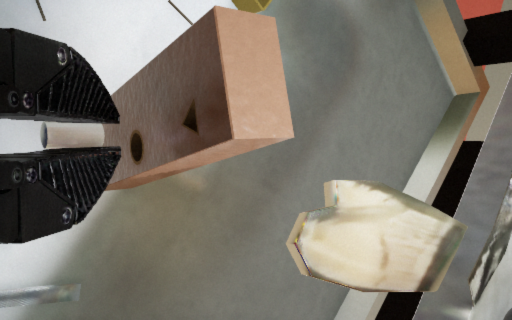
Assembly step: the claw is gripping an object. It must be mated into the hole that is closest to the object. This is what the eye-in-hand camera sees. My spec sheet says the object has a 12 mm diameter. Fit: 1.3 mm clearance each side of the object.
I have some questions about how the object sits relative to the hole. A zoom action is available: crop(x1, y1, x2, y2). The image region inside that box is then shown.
crop(10, 70, 180, 240)
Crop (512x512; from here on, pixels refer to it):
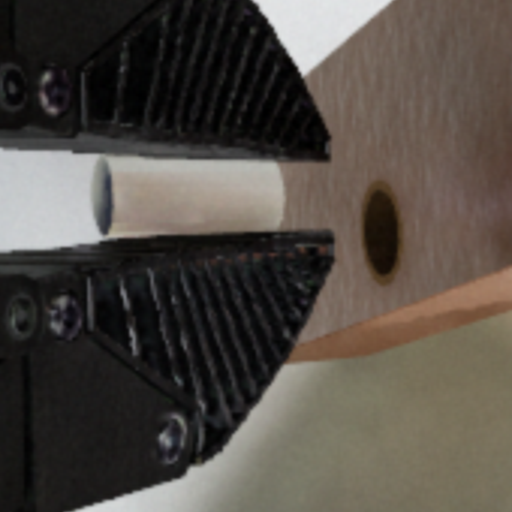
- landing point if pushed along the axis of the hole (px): (384, 193)
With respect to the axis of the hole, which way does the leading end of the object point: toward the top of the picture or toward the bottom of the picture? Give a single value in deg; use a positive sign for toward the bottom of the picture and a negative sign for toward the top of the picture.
+1
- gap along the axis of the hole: 18.3 mm
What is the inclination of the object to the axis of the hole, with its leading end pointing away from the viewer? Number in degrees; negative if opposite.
+1
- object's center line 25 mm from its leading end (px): (100, 196)
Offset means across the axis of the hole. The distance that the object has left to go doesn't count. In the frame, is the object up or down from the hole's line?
It's up from the line in the frame.
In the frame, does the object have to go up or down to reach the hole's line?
It has to go down in the frame.
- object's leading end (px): (273, 195)
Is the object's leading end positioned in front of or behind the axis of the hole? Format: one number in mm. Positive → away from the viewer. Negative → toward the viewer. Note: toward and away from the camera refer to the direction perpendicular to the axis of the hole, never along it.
-2.1
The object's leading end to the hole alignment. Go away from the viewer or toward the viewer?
away
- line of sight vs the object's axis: 71°
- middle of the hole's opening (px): (381, 232)
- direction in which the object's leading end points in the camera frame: [0.77, -0.04, 0.64]
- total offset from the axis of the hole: 6.8 mm
